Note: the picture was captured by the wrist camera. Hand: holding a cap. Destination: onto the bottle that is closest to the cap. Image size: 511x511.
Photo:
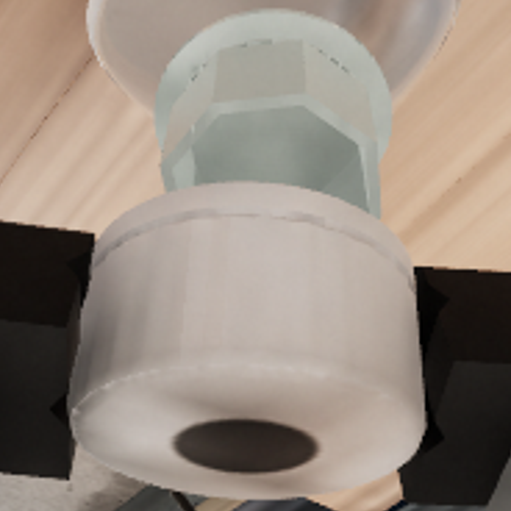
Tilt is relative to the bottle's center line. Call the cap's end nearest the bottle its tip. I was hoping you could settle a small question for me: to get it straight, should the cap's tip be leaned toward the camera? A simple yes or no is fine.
No
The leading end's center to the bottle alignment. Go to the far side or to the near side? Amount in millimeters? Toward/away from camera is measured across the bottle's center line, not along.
0.7 mm to the far side
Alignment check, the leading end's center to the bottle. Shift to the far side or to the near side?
Far side
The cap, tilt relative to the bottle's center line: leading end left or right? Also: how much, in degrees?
1 deg right
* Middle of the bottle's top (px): (272, 192)
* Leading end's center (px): (251, 282)
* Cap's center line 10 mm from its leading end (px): (247, 373)
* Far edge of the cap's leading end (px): (252, 358)
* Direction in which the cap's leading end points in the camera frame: [0.01, -0.78, 0.63]
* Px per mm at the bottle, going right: 8.8
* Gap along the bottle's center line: 16.3 mm
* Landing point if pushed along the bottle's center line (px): (254, 187)
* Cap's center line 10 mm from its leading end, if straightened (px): (249, 355)
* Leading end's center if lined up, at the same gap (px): (272, 287)
